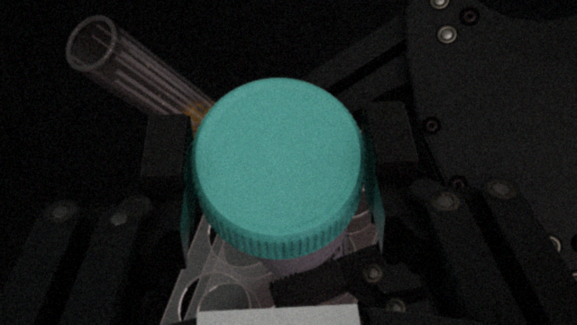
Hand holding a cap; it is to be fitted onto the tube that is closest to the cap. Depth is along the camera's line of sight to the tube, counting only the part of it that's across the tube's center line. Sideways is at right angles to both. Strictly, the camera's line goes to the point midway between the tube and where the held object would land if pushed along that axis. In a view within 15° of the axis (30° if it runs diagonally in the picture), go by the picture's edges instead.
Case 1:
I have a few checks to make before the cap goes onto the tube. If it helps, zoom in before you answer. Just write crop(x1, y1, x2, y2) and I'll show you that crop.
crop(160, 40, 440, 320)
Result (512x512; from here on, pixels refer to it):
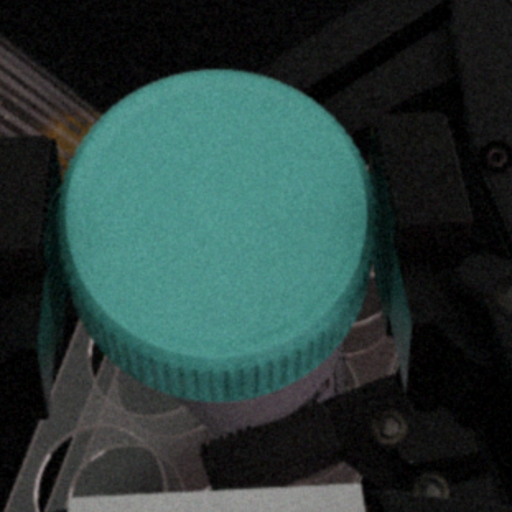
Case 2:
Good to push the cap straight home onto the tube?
Not yet. Swing the cap's back end 5 degrees left, pivoting on its bottom. Then push it straight on.
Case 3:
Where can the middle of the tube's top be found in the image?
(231, 292)
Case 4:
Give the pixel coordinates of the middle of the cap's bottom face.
(218, 251)
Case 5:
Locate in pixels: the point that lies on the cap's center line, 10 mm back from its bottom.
(217, 222)
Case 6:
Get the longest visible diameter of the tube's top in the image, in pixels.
222 px
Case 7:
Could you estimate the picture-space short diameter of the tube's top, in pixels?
213 px
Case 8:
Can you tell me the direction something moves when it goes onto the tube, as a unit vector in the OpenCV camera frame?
[0.09, 0.29, 0.95]
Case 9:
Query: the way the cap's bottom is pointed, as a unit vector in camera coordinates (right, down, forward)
[0.00, 0.32, 0.95]
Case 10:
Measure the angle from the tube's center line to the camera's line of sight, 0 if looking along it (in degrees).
15 degrees
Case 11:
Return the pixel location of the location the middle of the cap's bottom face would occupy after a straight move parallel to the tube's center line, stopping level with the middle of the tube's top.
(233, 291)
